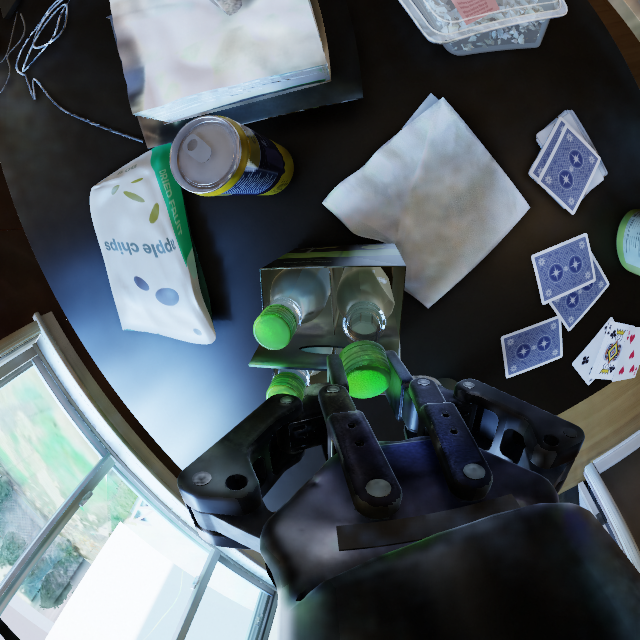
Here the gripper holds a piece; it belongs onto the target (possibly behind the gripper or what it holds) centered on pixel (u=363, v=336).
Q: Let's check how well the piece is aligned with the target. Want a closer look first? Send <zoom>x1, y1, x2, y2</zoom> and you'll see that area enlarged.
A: <zoom>320, 290, 420, 390</zoom>
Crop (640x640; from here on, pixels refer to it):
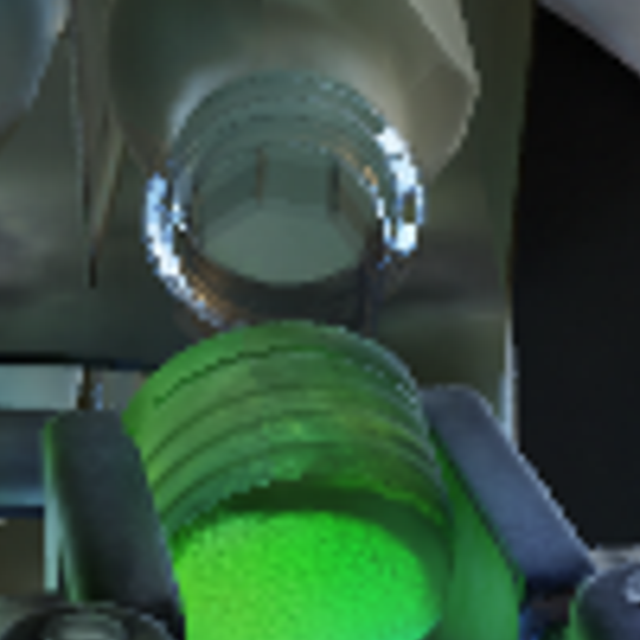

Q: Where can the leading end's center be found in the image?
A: (267, 438)

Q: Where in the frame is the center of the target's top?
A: (279, 296)

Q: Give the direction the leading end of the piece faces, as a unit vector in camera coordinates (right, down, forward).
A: [-0.06, -0.60, 0.80]

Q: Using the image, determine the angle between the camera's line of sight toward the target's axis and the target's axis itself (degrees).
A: 25 degrees

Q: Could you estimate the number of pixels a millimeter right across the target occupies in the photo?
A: 10.6

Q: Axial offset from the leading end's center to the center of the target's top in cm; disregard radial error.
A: 2.69 cm

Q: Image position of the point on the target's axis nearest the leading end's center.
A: (271, 432)

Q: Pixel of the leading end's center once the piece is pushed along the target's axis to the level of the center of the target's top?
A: (276, 301)

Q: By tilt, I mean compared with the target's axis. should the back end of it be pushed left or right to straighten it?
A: left

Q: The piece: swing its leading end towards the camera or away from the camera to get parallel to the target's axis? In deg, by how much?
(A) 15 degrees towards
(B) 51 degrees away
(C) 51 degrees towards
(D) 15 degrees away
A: D

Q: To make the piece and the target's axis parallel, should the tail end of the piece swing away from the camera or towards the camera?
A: towards

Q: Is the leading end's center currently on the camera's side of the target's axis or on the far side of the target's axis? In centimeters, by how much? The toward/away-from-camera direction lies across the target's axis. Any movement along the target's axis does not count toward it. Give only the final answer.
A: far side, 0.05 cm
